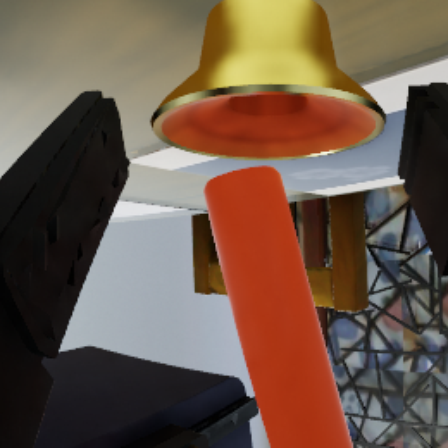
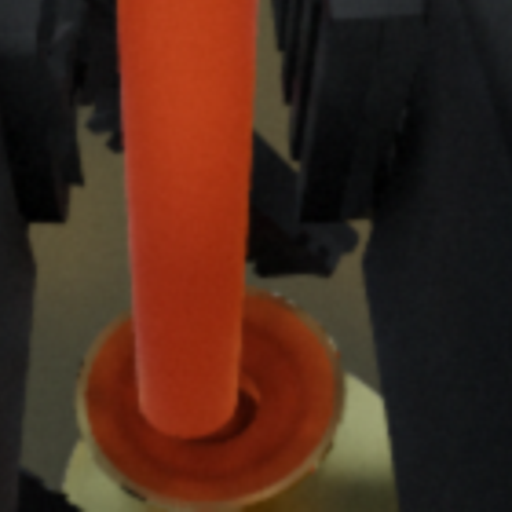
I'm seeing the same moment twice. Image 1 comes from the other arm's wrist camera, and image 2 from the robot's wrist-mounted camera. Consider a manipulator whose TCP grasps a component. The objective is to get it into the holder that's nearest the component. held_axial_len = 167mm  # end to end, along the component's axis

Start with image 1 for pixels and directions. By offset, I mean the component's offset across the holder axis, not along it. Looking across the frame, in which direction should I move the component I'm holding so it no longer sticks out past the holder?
To the right.
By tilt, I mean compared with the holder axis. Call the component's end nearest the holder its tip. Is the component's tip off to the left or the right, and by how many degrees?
The left, 13°
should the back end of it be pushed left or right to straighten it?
left
